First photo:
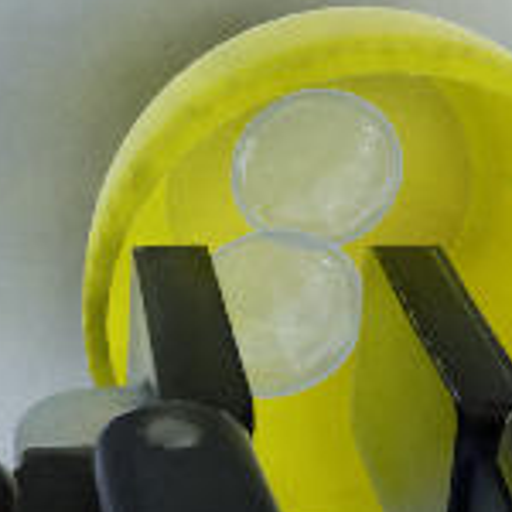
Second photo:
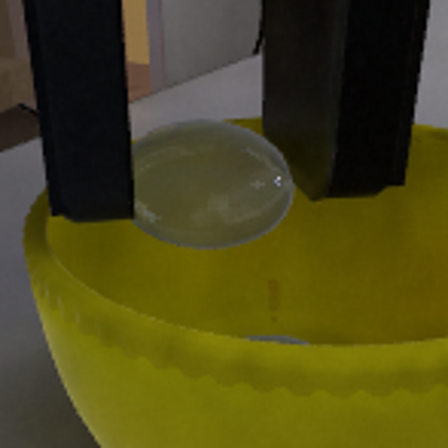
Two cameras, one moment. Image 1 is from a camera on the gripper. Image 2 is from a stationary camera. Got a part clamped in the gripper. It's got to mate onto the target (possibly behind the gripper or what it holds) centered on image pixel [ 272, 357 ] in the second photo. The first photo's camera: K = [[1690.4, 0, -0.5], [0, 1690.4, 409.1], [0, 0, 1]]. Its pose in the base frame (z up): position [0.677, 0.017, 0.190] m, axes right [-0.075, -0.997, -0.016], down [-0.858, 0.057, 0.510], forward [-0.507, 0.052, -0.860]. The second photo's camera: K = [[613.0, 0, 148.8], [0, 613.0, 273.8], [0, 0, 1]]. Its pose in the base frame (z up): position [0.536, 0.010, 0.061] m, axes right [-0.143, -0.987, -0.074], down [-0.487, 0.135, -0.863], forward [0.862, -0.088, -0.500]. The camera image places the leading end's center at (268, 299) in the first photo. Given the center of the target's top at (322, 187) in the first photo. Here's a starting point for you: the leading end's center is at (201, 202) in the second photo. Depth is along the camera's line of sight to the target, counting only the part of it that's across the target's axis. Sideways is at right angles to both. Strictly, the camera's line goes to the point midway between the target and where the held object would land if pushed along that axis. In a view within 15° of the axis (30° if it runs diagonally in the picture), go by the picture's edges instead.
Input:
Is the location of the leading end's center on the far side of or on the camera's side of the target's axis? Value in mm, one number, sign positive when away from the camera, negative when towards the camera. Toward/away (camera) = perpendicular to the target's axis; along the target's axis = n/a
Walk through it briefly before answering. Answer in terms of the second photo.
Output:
The second photo: leading end at (201, 202), target at (272, 357)
The first photo: leading end at (268, 299), target at (322, 187)
Let g be the gap along the axis, d the offset away from the second photo's camera, and s the offset to the right in the second photo
s ≈ -8.4 mm
In the second photo it looks 16.2 mm out along the axis: 0.79 g + 0.61 d + 0.04 s = 16.2
In the first photo it looks 8.7 mm out along the axis: 0.42 g - 0.74 d + 0.52 s = 8.7
Solving: g = 24.0 mm, d = -4.0 mm
=> -4.0
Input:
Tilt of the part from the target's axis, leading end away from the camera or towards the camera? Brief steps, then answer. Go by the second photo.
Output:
Leading end at (201, 202)
10 mm back along its center line: (204, 116)
If it were straight, that would be at (198, 110)
The difference has a component of 4.8 px towards the camera
At about 2.89 px/mm, that's 4.8 / 2.89 = 1.7 mm
Its back end leans asin(1.7 / 10) = 10° that way, so its leading end points away from the camera
=> away
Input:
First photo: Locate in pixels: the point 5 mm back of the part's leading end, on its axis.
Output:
(275, 329)
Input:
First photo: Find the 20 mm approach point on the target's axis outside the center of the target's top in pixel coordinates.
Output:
(351, 263)
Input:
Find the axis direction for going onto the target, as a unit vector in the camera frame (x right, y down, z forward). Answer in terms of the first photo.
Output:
[0.02, -0.51, 0.86]
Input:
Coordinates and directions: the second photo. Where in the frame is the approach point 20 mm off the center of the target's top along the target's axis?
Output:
(276, 219)
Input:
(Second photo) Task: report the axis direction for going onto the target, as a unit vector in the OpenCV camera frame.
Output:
[0.07, 0.86, 0.50]
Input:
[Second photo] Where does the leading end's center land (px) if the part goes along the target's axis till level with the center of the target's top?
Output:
(207, 375)
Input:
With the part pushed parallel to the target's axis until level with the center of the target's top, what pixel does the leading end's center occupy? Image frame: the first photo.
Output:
(243, 205)
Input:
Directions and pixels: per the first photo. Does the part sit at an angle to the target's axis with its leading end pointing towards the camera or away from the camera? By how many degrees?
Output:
towards, 10°
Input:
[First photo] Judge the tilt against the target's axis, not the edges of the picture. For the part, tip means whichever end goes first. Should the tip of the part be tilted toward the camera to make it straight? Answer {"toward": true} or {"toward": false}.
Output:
{"toward": false}
